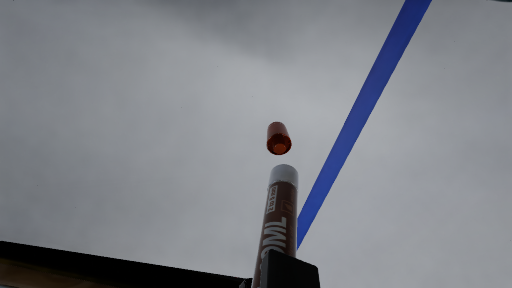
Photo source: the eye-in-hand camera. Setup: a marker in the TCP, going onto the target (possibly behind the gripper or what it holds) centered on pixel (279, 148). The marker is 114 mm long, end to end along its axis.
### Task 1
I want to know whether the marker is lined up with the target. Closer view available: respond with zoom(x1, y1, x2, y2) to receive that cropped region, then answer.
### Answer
zoom(230, 110, 340, 220)
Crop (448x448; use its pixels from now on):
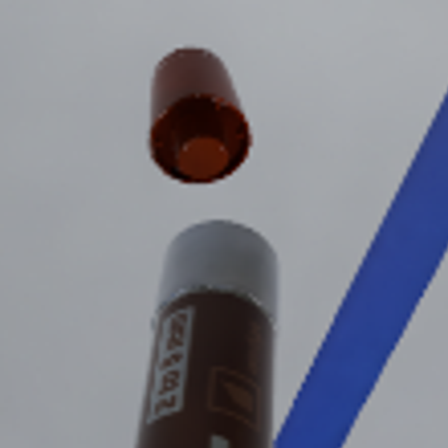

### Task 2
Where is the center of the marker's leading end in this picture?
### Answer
(220,268)

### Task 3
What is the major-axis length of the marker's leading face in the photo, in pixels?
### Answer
118

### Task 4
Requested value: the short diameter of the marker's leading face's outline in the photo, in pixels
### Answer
96

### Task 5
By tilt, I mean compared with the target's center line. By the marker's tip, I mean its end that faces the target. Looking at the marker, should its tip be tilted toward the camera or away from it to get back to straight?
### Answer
toward

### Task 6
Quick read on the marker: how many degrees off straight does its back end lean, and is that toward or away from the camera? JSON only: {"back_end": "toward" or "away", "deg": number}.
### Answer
{"back_end": "toward", "deg": 4}

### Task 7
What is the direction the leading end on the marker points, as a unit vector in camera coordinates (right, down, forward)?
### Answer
[0.14, -0.49, 0.86]

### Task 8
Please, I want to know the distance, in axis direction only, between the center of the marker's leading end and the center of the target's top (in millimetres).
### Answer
31.2

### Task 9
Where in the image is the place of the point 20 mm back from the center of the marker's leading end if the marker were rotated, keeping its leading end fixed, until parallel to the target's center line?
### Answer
(235,358)

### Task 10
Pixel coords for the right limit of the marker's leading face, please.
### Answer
(279,264)

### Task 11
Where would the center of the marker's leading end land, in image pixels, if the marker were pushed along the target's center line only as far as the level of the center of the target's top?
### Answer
(203,158)

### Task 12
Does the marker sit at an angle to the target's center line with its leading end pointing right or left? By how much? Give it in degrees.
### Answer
8 degrees right

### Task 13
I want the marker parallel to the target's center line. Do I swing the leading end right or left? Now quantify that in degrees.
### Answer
8 degrees left

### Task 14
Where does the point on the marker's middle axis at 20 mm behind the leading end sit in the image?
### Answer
(212,353)

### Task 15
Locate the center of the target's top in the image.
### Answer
(202,158)

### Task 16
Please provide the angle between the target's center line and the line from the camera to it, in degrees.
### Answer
33
